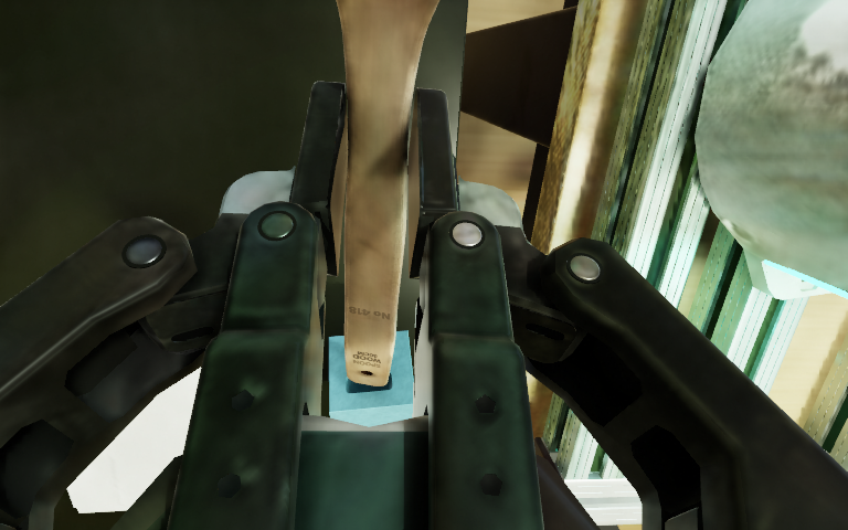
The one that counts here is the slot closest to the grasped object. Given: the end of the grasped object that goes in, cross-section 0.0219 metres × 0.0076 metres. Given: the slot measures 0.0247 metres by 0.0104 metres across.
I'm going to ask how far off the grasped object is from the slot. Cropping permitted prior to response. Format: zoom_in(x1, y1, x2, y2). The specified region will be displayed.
zoom_in(280, 250, 440, 410)
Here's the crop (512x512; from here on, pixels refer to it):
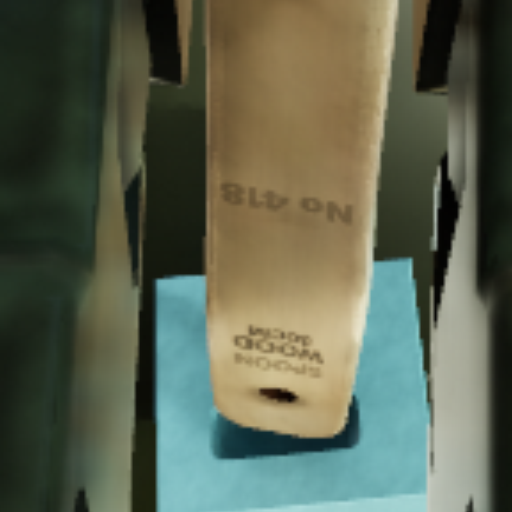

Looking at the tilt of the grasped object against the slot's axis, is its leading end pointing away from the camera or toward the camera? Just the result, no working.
Away

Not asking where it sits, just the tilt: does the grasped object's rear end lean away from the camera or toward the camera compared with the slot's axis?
Toward

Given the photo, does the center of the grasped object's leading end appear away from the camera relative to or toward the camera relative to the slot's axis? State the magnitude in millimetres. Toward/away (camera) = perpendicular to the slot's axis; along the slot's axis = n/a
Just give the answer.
0 mm

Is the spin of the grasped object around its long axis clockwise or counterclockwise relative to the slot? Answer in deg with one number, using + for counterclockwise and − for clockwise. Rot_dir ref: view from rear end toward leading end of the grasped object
-15

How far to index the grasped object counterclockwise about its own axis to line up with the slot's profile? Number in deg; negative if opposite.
15

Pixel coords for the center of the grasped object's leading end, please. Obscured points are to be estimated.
[281, 413]

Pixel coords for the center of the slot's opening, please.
[285, 426]

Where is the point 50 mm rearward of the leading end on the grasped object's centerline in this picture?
[285, 303]

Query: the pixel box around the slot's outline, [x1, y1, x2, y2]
[209, 391, 362, 462]

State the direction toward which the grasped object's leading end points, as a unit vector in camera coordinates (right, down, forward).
[-0.11, 0.50, 0.86]

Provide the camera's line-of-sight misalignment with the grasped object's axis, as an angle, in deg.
17°

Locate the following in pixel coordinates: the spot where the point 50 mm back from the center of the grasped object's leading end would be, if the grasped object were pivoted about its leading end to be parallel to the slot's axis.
[266, 260]

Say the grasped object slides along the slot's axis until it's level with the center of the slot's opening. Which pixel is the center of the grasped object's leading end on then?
[282, 424]
